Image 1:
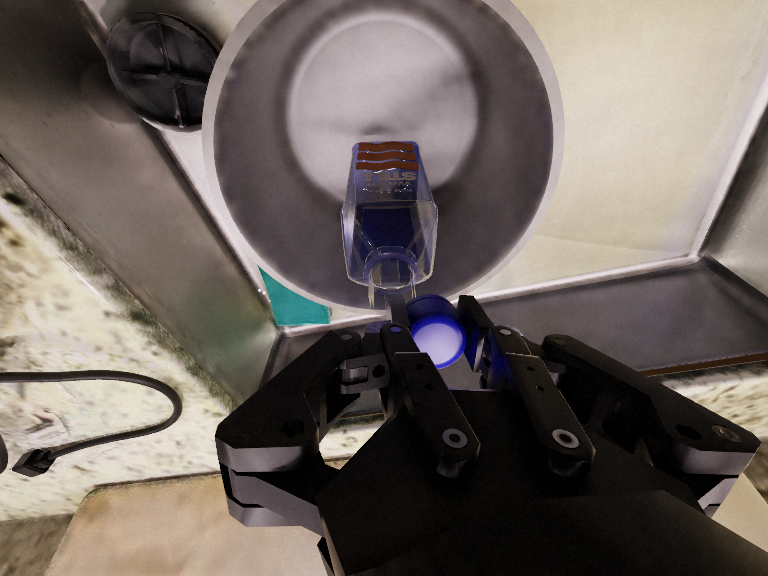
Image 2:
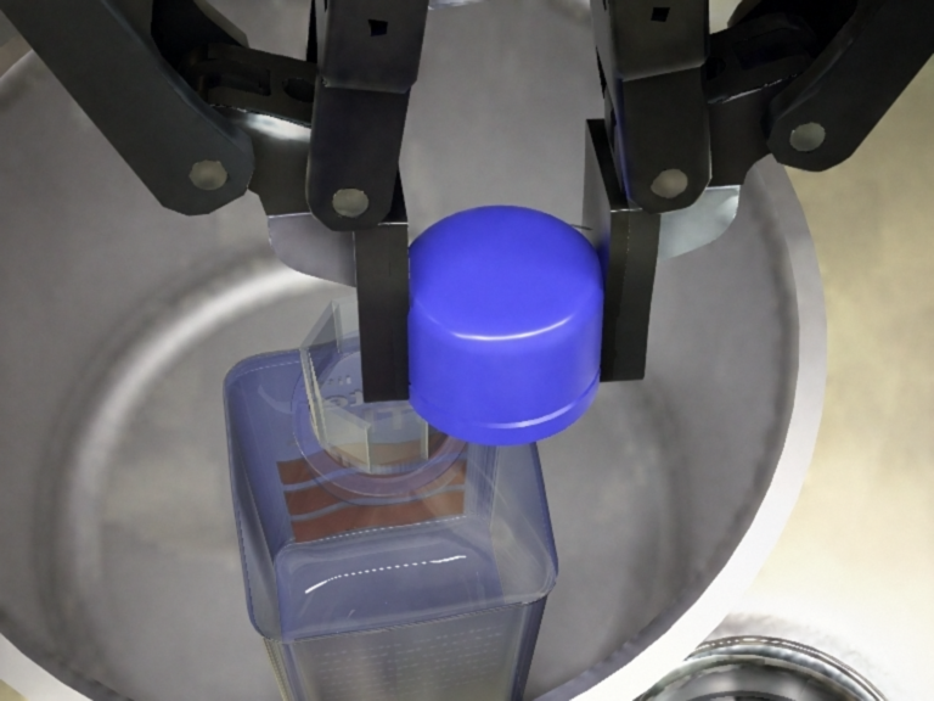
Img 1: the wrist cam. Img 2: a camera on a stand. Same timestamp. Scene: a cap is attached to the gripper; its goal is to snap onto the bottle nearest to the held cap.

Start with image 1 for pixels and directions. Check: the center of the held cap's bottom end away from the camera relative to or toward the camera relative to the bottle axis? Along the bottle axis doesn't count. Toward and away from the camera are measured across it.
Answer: Away
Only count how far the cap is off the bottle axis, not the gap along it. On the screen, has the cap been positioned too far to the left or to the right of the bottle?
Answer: It has been positioned too far to the right.
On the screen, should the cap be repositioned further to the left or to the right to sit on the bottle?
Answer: It should be repositioned further to the left.
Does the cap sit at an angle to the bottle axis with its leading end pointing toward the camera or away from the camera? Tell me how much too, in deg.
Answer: Away, 18.1°
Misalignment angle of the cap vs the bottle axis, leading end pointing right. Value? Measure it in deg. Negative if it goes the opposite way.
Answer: -3.3
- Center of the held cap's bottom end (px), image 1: (427, 321)
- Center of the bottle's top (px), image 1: (392, 300)
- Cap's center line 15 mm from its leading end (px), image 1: (432, 336)
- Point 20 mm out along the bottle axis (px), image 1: (394, 328)
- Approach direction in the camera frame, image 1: [-0.02, -0.64, 0.77]
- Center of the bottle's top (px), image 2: (379, 356)
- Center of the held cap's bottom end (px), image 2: (500, 369)
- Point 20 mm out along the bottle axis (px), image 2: (375, 300)
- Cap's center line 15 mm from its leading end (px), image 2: (501, 301)
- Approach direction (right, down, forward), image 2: [-0.02, 0.43, 0.90]
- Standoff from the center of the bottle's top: 7.8 mm
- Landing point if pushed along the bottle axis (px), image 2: (498, 389)
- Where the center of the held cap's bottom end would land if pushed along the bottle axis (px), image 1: (426, 311)
